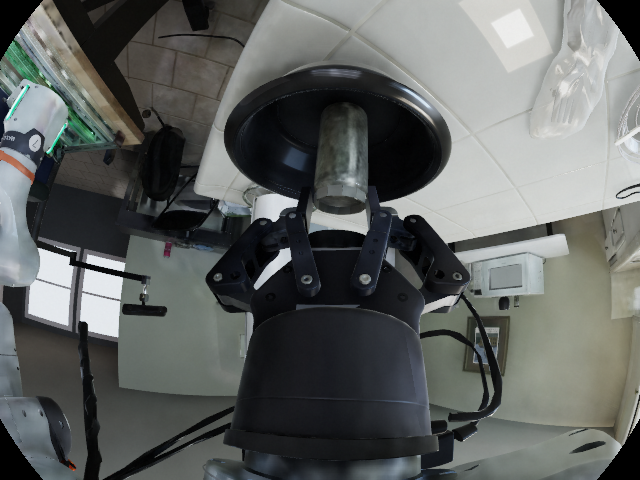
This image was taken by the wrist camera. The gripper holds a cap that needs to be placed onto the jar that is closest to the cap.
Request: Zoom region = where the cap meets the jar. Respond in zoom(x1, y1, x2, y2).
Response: zoom(270, 140, 390, 260)
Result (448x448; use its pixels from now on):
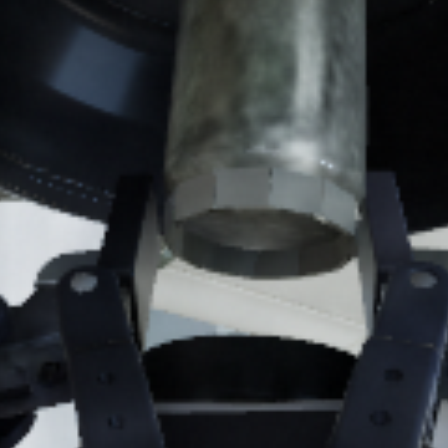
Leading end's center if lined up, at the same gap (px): x=253, y=374

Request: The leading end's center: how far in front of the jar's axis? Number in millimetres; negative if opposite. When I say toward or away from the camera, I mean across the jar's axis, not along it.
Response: 1.6
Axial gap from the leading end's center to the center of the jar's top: 25.7 mm
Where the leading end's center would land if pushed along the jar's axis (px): x=262, y=243
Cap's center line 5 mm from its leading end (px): x=254, y=398
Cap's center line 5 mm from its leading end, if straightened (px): x=253, y=398
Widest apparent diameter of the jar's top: 195 px
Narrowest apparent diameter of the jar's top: 74 px
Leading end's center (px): x=255, y=372

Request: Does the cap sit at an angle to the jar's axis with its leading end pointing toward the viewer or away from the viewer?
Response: Away
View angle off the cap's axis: 73.5°
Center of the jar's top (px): x=261, y=247
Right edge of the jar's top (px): x=359, y=253
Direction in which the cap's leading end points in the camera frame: [0.07, -0.96, 0.28]
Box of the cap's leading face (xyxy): [135, 332, 375, 403]
